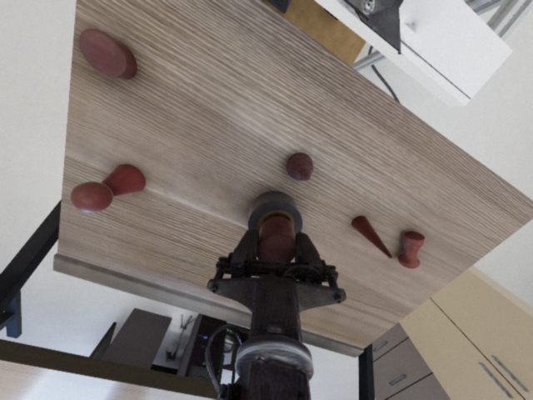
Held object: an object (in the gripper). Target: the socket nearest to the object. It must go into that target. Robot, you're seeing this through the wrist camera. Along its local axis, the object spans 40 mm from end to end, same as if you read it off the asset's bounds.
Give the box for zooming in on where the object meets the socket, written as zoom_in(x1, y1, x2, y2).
zoom_in(230, 170, 330, 270)
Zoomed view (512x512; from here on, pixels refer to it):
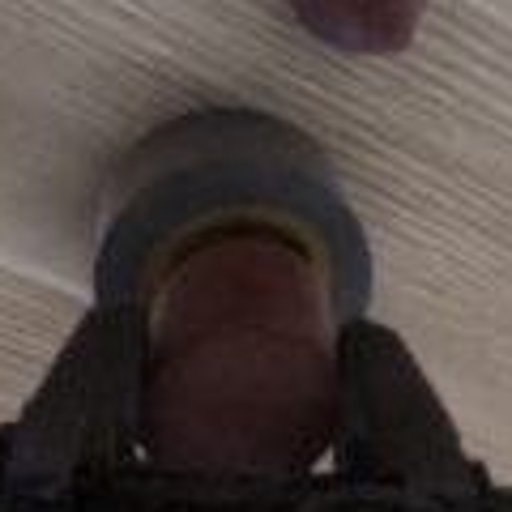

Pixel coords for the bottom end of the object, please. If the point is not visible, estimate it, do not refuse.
[239, 315]

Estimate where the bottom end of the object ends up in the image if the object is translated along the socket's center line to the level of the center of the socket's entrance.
[234, 272]

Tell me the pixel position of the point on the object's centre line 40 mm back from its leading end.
[239, 415]

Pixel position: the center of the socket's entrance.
[233, 288]

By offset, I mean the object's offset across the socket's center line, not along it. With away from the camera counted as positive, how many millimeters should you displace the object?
4.5 mm

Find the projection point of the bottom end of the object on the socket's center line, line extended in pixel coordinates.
[238, 331]

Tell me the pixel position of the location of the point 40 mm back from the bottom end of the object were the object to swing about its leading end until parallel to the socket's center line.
[256, 436]

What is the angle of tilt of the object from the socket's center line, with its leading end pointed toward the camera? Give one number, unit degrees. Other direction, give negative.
-8

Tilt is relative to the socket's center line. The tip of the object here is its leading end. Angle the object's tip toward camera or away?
toward

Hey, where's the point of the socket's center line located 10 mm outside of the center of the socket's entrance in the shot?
[236, 311]

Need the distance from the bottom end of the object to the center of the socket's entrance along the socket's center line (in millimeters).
18.2 mm

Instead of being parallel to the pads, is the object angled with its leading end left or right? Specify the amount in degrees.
0°
